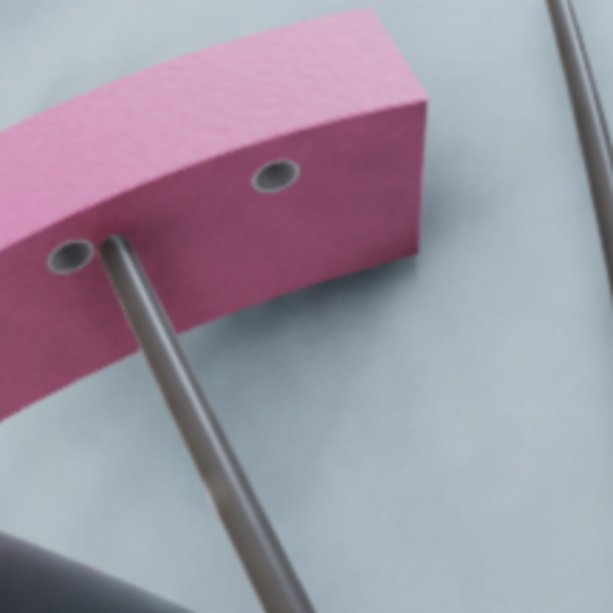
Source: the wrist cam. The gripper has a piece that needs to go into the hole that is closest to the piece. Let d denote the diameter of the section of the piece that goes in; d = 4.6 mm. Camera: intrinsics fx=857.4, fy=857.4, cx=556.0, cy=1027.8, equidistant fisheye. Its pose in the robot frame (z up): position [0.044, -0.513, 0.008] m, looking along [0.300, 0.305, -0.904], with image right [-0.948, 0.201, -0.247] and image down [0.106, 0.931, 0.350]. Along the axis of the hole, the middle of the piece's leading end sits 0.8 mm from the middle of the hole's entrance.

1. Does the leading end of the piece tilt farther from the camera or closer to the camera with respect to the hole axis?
Closer

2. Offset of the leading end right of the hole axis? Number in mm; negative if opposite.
5.6

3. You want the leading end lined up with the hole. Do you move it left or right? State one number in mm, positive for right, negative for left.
-5.6

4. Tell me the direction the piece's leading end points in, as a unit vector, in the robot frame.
[0.22, -0.97, 0.10]

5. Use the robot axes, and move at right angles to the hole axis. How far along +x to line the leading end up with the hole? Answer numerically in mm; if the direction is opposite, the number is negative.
5.0

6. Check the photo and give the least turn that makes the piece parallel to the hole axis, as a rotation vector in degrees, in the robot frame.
[5, 1, -3]

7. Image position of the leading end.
[111, 241]

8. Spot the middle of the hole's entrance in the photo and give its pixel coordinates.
[70, 256]

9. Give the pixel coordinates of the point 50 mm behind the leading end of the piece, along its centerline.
[242, 515]

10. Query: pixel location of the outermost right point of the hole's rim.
[90, 248]

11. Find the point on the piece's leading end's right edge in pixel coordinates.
[126, 235]

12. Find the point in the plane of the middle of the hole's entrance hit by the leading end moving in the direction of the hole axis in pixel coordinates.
[110, 238]
